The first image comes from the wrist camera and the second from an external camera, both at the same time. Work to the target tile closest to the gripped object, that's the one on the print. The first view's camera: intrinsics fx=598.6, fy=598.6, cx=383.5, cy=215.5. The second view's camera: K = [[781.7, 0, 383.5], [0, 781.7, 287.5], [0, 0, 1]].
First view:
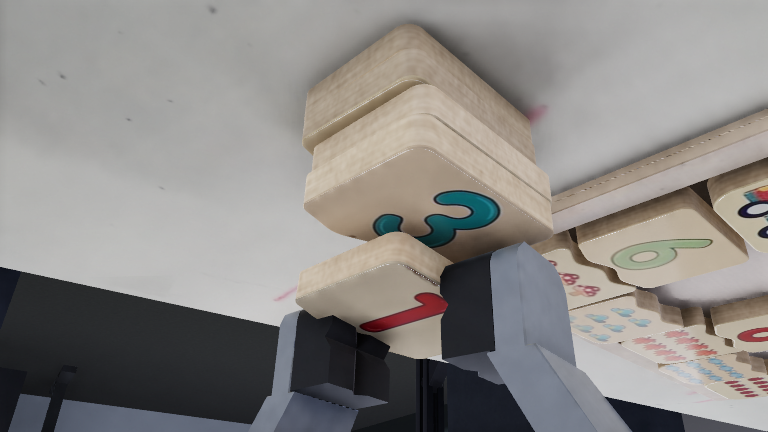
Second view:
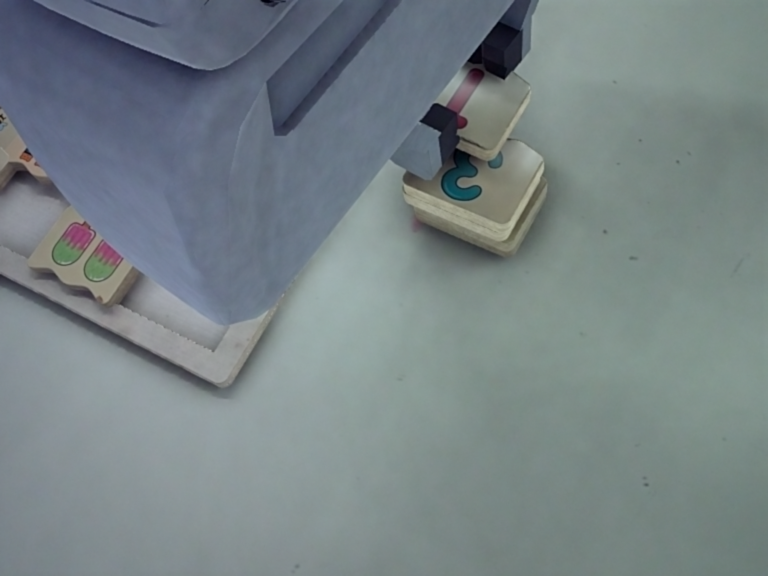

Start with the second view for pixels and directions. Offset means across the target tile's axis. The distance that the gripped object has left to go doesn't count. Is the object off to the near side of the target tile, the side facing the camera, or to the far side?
far
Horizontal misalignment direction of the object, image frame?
left
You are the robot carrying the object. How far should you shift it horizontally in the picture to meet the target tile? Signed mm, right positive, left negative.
+2.2 mm
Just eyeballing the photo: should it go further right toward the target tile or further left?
It should go further right.
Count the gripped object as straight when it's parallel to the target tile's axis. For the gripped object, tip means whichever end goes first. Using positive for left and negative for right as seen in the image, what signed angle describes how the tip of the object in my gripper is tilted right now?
3.1°
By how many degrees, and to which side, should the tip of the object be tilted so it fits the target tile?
3.1° to the right
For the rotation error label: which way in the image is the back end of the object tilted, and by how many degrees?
Right, 3.1°
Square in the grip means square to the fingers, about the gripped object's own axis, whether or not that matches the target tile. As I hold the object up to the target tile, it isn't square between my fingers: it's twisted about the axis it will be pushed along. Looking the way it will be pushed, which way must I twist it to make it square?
Clockwise
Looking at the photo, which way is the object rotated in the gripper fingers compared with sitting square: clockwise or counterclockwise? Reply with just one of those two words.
counterclockwise
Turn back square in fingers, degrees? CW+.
+5.1°
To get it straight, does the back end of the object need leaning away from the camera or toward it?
Away from the camera
